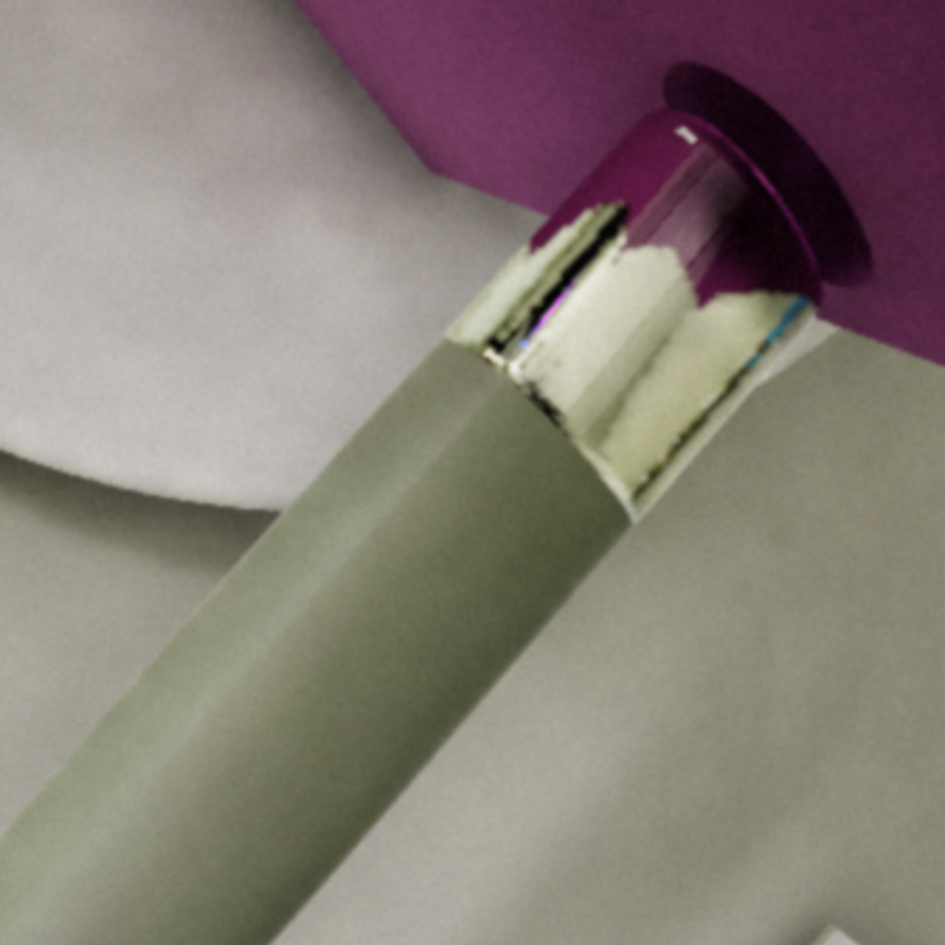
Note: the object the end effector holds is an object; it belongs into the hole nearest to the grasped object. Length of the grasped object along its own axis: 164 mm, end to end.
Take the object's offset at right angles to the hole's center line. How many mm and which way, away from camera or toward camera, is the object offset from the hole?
1.8 mm away from the camera.
